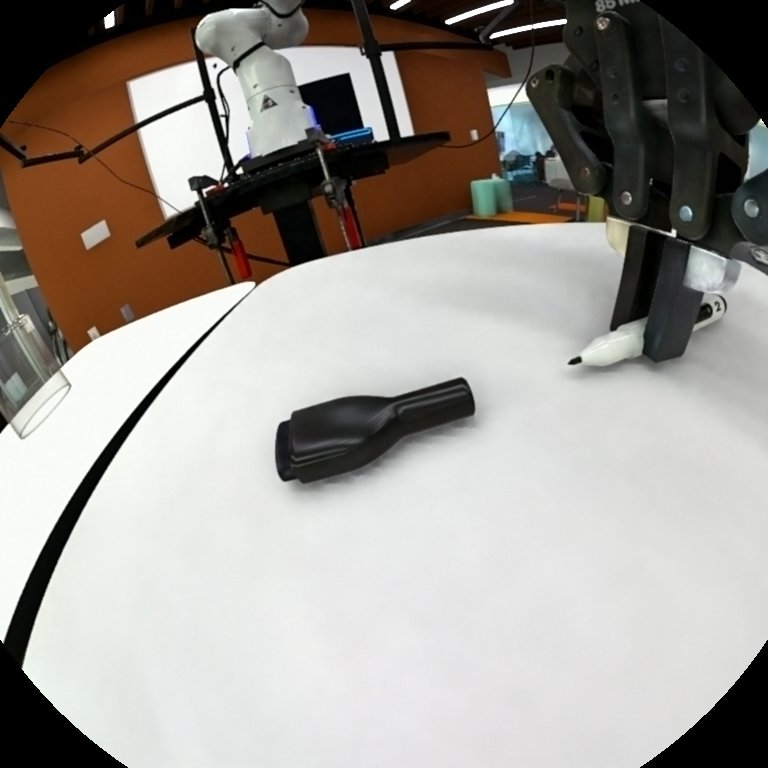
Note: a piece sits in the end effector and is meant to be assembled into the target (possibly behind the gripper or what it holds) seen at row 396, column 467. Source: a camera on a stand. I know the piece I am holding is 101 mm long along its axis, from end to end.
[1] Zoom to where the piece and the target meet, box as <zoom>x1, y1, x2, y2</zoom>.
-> <zoom>410, 260, 660, 510</zoom>
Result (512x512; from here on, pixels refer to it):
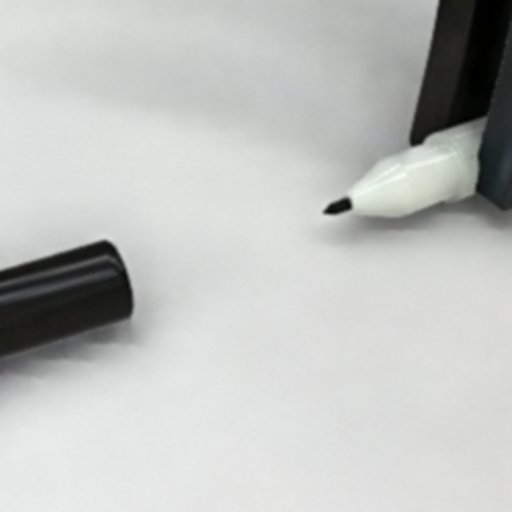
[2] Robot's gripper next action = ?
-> It's lined up and straight, so slide it straight in.
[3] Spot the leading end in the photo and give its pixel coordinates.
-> (321, 213)
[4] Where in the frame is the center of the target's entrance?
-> (118, 278)
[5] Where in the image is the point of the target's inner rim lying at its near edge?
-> (128, 275)
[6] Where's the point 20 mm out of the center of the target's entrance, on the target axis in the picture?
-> (258, 233)
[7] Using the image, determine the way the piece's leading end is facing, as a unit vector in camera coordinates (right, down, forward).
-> [-0.96, 0.29, -0.03]
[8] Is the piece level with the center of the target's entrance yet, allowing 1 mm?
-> no
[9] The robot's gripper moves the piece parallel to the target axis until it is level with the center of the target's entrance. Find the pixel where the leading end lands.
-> (118, 280)
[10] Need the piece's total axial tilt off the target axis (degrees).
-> 0 degrees
